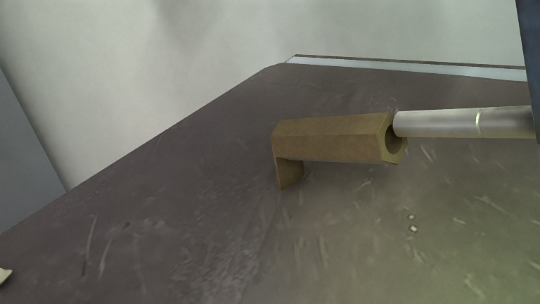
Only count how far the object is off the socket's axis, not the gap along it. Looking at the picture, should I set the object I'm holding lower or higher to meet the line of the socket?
lower

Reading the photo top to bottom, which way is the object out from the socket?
Toward the top
